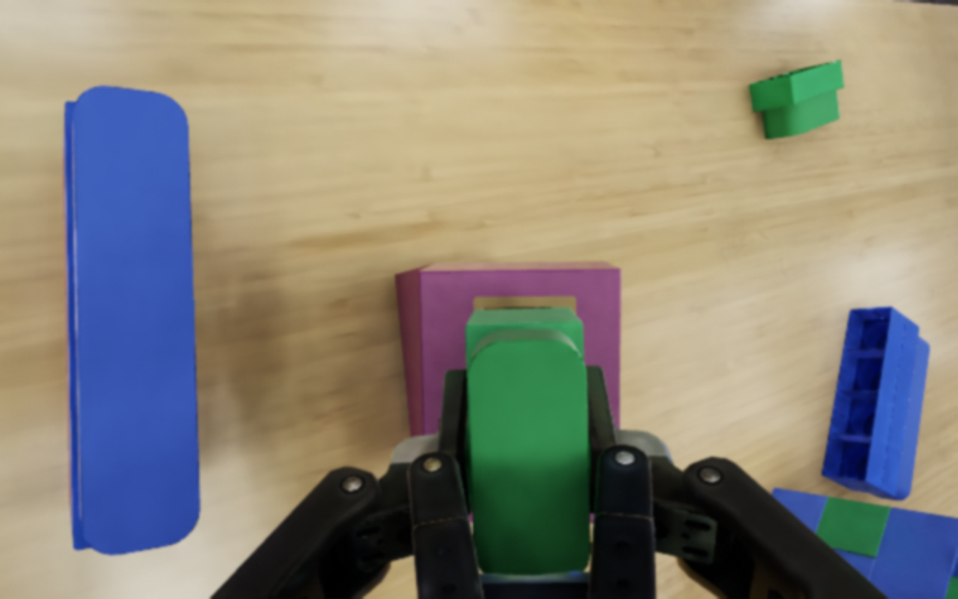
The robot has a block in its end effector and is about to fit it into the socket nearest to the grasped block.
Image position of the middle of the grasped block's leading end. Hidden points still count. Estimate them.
x=524, y=406
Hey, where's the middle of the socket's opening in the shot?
x=525, y=396
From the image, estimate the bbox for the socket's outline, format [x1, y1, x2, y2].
[479, 306, 570, 483]
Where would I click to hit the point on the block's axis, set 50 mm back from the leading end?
x=528, y=454
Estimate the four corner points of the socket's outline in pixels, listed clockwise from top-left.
x=479, y=307, x=570, y=306, x=570, y=483, x=481, y=482
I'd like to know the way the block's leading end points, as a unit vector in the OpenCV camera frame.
[0.05, -0.09, 0.99]
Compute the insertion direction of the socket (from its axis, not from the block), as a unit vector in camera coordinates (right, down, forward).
[0.05, -0.11, 0.99]
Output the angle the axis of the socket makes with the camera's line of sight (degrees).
14°
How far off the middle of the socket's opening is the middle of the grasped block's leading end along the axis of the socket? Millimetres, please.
Hard to tell when looking along the axis: about 18 to 44 mm. A side view would settle it.
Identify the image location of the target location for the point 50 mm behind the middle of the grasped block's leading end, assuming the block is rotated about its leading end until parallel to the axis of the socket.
x=526, y=458
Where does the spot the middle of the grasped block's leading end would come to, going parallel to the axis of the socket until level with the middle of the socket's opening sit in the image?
x=524, y=388
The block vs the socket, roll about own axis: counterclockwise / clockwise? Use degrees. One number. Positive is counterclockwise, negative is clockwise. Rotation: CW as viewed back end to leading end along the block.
1
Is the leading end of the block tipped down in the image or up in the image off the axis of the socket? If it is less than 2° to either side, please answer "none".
none
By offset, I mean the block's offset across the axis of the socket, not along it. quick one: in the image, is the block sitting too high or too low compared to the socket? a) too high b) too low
a
